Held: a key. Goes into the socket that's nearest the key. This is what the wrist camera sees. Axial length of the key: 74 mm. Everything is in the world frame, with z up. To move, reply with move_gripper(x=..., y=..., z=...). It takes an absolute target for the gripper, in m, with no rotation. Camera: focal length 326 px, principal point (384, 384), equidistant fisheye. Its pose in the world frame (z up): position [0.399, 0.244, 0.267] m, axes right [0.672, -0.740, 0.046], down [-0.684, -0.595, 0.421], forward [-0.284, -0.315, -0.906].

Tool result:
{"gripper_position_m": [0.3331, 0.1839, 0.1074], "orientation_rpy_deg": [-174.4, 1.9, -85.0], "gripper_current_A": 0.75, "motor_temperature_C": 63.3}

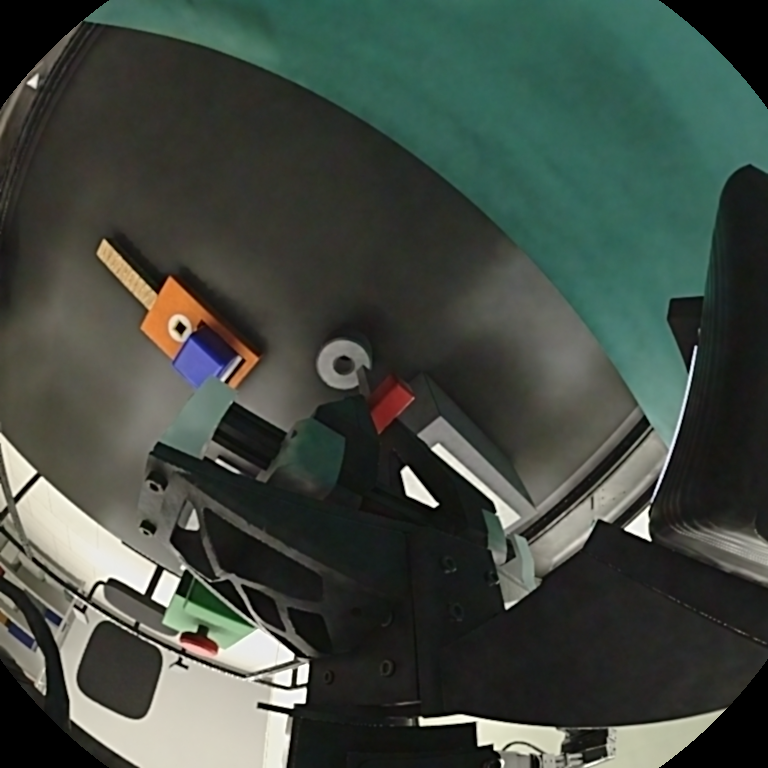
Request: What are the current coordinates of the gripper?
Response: [0.3331, 0.1839, 0.1074]
